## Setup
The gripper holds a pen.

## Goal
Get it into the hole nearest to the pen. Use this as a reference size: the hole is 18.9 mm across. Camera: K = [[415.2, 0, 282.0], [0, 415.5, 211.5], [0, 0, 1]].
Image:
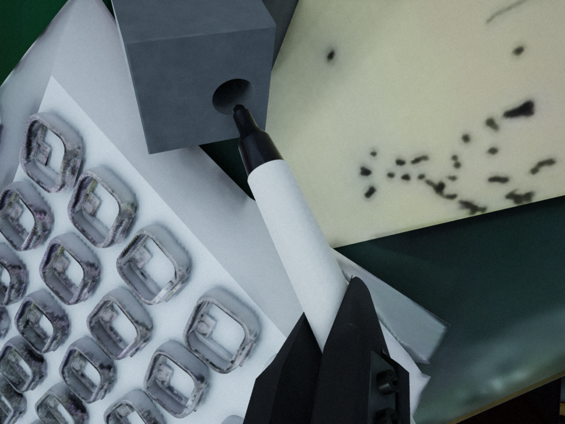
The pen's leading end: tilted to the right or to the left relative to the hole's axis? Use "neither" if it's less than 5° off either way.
neither
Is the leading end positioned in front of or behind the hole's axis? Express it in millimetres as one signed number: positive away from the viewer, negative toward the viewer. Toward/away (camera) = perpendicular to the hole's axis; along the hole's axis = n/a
-3.6
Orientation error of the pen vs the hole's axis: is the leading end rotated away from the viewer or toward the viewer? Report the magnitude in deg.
toward, 11°
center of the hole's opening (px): (234, 97)
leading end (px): (237, 105)
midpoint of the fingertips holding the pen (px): (337, 291)
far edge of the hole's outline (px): (240, 112)
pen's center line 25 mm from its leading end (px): (260, 155)
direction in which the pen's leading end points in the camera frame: [-0.39, -0.86, 0.33]
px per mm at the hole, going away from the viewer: 1.8
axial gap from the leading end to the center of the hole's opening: 8.6 mm
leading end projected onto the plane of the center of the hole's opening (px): (230, 91)
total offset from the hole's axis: 3.6 mm
